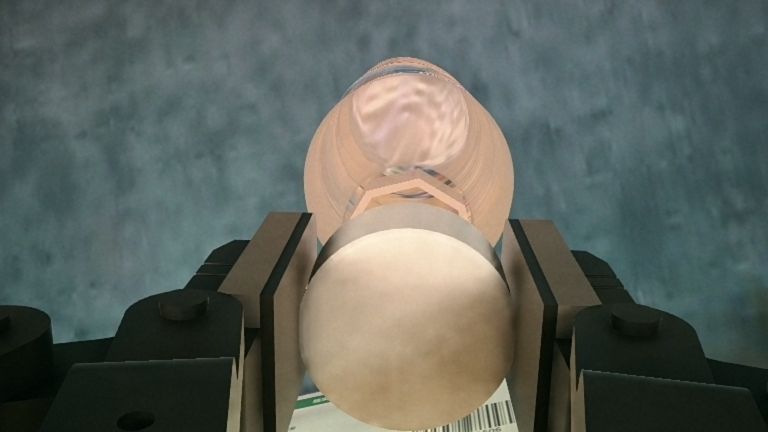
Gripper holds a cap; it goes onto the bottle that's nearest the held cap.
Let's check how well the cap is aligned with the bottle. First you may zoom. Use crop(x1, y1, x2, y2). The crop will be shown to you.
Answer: crop(250, 132, 550, 432)
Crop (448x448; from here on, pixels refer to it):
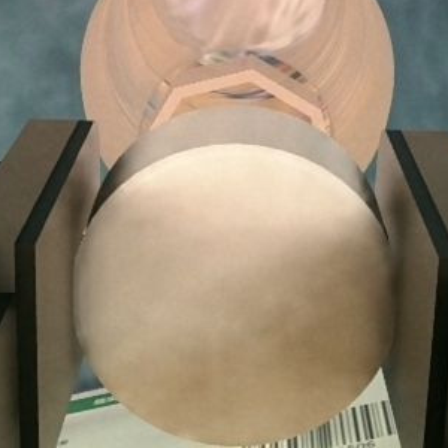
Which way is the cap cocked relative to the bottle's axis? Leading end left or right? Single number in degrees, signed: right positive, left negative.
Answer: 0
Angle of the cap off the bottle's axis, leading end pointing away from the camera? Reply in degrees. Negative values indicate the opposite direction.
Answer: -3
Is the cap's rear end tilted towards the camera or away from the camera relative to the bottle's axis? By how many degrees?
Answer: 3 degrees away
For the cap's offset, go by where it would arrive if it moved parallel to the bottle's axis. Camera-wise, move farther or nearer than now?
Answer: Nearer
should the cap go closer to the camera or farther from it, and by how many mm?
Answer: closer to the camera, 1.6 mm
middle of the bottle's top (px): x=236, y=169
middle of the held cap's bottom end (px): x=235, y=247
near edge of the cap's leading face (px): x=236, y=104
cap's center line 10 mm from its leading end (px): x=234, y=287
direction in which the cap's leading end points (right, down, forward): [0.03, -0.28, 0.96]
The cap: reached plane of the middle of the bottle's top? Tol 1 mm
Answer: no
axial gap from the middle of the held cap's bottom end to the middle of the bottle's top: 0.0245 m
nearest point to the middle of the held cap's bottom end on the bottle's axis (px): x=236, y=232
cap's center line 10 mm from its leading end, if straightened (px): x=235, y=282
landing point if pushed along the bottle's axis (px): x=235, y=182
